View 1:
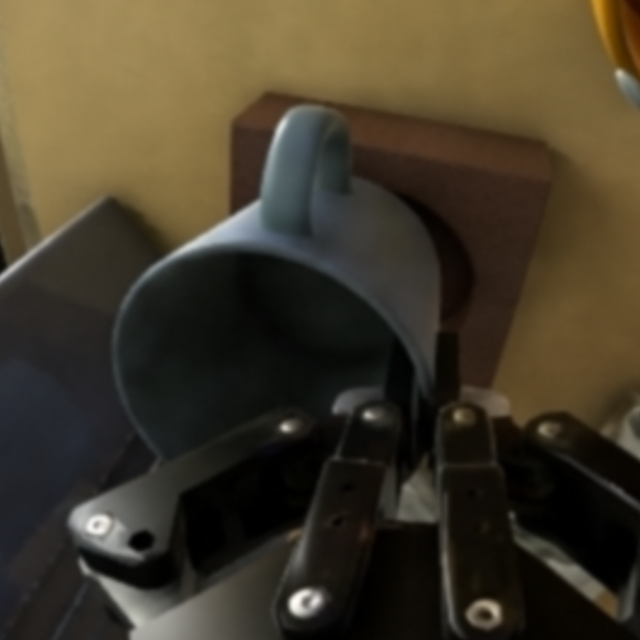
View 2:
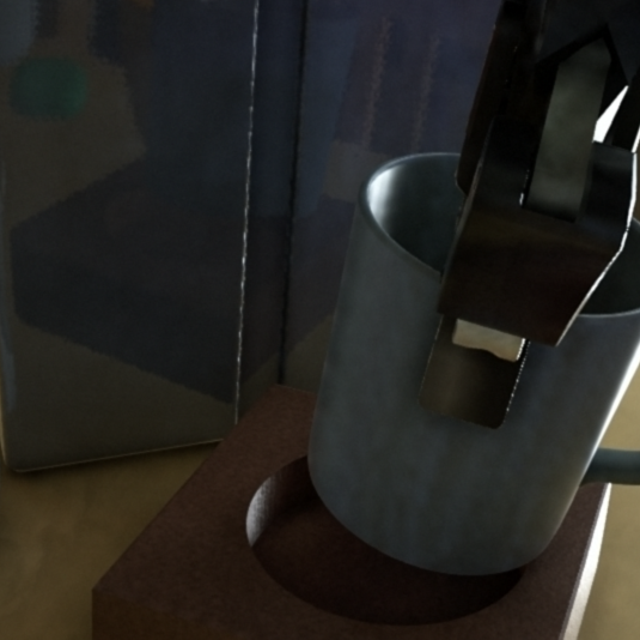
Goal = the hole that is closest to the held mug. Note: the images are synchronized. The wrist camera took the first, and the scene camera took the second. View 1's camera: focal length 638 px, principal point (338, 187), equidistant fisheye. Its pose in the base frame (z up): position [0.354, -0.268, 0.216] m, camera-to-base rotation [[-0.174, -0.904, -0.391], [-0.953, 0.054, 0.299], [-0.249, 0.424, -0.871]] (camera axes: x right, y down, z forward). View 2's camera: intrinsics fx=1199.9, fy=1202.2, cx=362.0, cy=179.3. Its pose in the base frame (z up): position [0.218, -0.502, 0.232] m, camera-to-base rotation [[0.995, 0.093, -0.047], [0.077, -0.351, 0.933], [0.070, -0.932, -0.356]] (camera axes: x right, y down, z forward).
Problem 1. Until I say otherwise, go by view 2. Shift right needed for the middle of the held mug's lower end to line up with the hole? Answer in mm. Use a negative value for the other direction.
-11.7
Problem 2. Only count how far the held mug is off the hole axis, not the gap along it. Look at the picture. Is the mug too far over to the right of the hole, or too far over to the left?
right
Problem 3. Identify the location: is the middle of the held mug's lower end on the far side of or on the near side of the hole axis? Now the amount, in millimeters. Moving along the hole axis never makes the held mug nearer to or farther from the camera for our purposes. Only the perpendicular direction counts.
far side, 8.1 mm
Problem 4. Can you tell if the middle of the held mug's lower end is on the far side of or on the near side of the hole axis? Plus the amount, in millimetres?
far side, 8.1 mm
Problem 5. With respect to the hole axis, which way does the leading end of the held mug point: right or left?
left
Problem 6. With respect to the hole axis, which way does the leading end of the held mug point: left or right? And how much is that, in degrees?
left, 10°
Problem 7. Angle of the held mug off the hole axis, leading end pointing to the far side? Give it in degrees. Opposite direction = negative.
3
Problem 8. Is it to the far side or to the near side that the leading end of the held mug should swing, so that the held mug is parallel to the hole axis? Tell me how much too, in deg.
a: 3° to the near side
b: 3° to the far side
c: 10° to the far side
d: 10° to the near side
a
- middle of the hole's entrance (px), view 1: (367, 281)
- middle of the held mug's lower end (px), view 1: (336, 272)
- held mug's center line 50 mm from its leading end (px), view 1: (301, 334)
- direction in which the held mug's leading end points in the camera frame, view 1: [0.22, -0.26, 0.94]
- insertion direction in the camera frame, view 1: [0.25, -0.42, 0.87]
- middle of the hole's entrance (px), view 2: (389, 524)
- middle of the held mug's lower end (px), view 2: (432, 480)
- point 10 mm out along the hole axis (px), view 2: (392, 496)
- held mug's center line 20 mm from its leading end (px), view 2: (450, 427)
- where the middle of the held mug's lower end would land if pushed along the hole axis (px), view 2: (429, 512)
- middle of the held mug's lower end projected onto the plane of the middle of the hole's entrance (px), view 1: (344, 256)
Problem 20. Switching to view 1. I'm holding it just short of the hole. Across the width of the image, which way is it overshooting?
To the left.
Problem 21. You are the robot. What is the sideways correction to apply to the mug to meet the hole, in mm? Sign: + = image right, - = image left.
+12.5 mm
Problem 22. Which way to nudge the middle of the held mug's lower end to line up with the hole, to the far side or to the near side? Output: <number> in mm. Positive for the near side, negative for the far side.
-6.7
